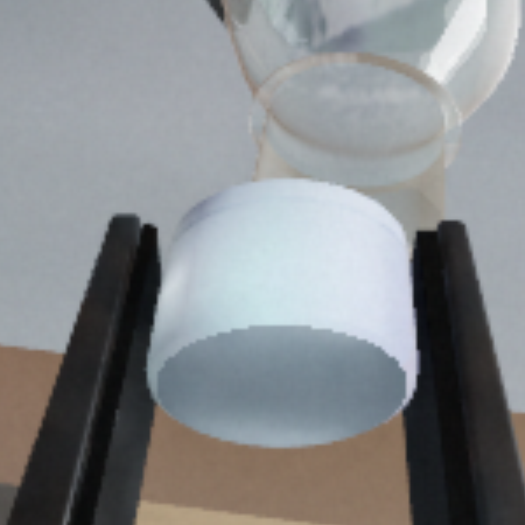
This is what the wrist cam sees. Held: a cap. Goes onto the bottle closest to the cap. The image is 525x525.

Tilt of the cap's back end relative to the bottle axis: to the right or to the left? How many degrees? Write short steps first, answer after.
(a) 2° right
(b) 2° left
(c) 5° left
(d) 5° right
Leading end at (289, 254)
20 mm back along its center line: (283, 387)
If it were straight, that would be at (268, 391)
The difference has a component of 14.1 px to the right
At about 7.29 px/mm, that's 14.1 / 7.29 = 1.9 mm
Its back end leans asin(1.9 / 20) = 5° that way, so its leading end points to the left
Answer: d
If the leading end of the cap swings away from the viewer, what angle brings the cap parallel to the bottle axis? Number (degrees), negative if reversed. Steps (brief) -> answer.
If it were straight, the cap would be seen about 61° from end-on
It's seen about 57° from end-on
Its back end leans 61 - 57 = 4° toward the viewer, so its leading end points away from the viewer
Answer: -4
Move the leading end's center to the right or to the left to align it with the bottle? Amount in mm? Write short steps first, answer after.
Leading end at (289, 254), bottle at (345, 228)
Gap along the axis ≈ 5.7 mm
Pushed straight on, it lands at (294, 222)
Its miss has a component of 51.1 px to the left
Scale that way ≈ 6.1 px/mm
Offset = 51.1 / 6.1 = 8.4 mm
Answer: 8.4 mm right
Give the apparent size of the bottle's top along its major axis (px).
200
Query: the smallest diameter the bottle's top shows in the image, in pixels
110
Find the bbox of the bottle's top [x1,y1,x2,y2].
[246, 167, 446, 280]
